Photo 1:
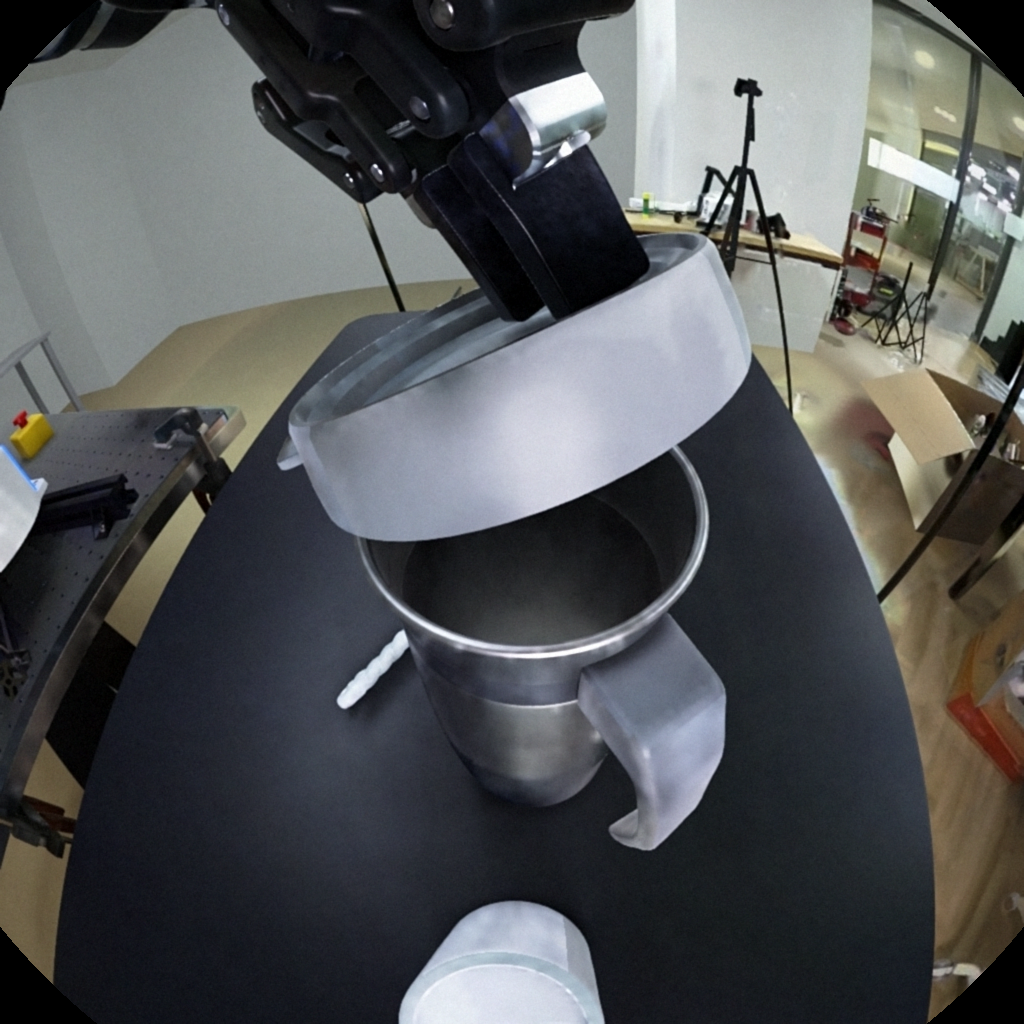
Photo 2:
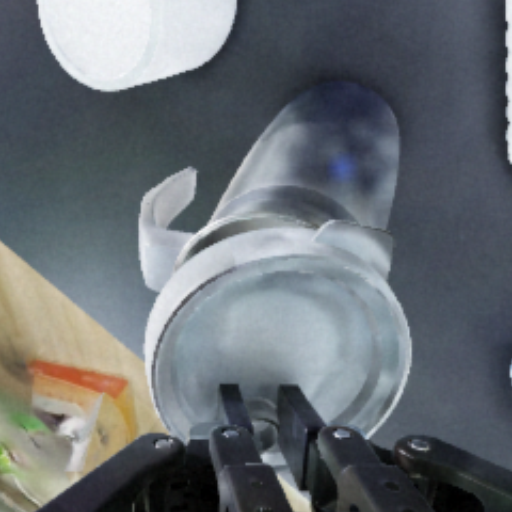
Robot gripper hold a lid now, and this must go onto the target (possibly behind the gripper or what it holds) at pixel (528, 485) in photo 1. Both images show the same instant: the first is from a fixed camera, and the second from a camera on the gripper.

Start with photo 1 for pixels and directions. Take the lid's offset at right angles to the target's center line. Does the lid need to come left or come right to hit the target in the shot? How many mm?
Right, 0.7 mm
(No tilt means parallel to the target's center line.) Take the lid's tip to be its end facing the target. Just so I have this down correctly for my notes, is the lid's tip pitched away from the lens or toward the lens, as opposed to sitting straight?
Toward
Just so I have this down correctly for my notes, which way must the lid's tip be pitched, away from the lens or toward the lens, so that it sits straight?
Away
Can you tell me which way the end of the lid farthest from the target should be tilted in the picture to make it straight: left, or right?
Right
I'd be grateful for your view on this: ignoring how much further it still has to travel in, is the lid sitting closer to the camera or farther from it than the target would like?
farther
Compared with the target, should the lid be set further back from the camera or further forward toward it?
Further forward
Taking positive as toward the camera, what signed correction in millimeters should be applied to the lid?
+7.8 mm
